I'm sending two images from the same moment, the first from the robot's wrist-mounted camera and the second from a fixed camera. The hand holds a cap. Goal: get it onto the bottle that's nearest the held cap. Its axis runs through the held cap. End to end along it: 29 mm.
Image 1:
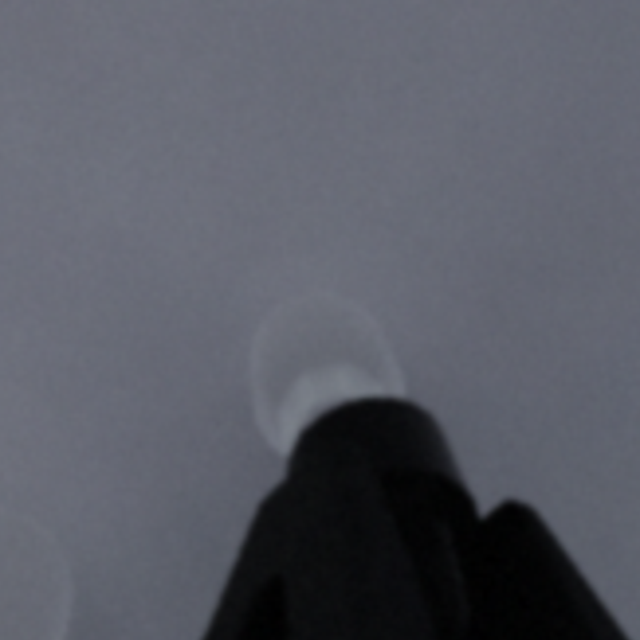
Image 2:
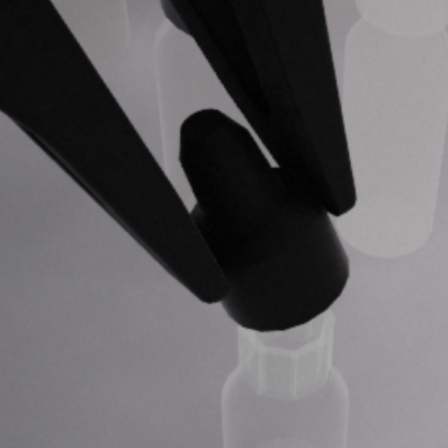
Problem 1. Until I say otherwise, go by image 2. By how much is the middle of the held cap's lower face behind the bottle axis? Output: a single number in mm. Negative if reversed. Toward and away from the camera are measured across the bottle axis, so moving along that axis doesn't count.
-2.3
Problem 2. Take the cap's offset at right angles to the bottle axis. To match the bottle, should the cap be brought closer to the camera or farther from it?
Farther
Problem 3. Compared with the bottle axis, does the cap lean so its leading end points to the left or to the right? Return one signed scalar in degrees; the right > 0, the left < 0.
19
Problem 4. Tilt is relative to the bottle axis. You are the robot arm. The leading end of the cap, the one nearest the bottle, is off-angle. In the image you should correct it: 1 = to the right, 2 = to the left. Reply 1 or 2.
2
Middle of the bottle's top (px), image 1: (340, 441)
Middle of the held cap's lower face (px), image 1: (367, 464)
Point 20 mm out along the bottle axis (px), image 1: (355, 497)
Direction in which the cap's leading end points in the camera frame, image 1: [-0.23, -0.57, 0.79]
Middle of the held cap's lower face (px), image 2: (286, 281)
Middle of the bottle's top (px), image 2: (287, 320)
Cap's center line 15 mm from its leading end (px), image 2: (247, 205)
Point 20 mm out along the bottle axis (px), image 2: (288, 226)
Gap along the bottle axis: 11.4 mm
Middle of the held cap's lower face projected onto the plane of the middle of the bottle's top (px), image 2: (285, 332)
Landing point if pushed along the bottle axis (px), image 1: (358, 434)
